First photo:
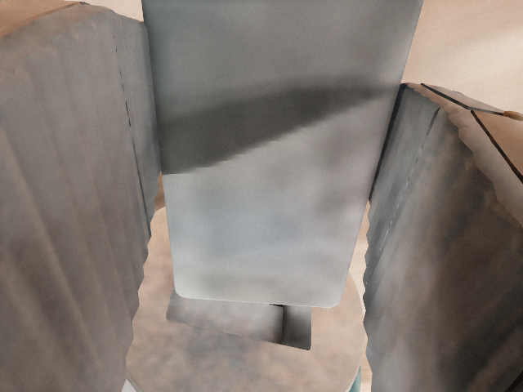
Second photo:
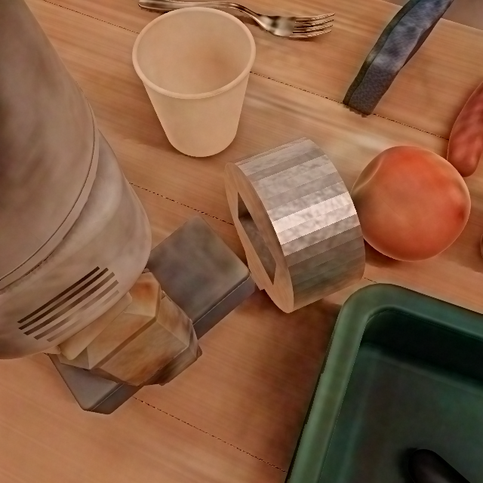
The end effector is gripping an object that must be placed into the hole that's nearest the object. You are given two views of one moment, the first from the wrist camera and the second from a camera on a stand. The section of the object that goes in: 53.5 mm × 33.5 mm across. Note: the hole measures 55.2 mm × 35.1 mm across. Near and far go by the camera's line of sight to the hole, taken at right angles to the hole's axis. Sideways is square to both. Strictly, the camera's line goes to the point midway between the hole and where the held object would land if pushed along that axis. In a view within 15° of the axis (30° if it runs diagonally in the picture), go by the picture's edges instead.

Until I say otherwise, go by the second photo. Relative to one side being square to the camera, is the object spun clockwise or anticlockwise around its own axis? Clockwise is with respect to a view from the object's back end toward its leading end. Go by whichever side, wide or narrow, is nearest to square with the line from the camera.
Anticlockwise
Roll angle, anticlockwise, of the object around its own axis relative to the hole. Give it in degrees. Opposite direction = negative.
1
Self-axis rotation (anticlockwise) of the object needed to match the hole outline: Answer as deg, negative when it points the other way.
-1
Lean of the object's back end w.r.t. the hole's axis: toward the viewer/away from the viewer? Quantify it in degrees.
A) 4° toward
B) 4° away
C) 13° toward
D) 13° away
B
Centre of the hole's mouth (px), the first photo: x=245, y=292
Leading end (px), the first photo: x=259, y=267
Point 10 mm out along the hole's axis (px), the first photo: x=252, y=280
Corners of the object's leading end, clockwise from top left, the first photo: x=195, y=231, x=326, y=240, x=335, y=310, x=178, y=299
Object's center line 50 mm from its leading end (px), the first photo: x=268, y=144
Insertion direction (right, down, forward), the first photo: [-0.29, 0.63, 0.72]
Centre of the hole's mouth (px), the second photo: x=255, y=238
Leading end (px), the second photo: x=229, y=250
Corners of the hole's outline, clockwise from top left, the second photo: x=237, y=190, x=276, y=263, x=273, y=285, x=238, y=218
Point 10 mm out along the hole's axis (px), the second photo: x=241, y=244
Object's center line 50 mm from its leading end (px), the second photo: x=167, y=301
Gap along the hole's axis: 19 mm
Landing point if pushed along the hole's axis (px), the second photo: x=255, y=239
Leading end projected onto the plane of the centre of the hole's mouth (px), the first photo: x=245, y=290
